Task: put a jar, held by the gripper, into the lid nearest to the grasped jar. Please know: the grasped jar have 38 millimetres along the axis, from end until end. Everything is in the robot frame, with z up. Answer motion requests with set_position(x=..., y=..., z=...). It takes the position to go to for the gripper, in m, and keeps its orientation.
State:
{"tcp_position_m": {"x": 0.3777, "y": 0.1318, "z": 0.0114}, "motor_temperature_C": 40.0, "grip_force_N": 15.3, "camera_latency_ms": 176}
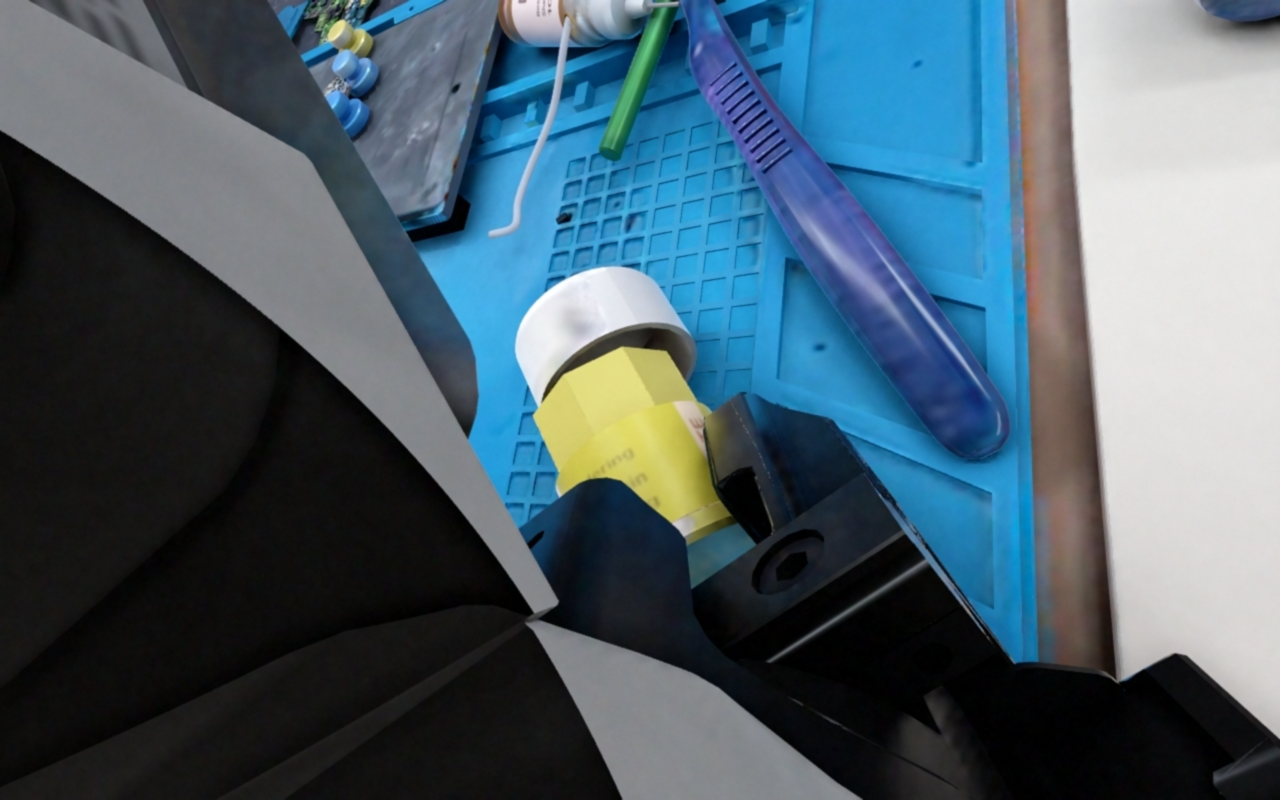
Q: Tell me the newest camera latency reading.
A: 176 ms
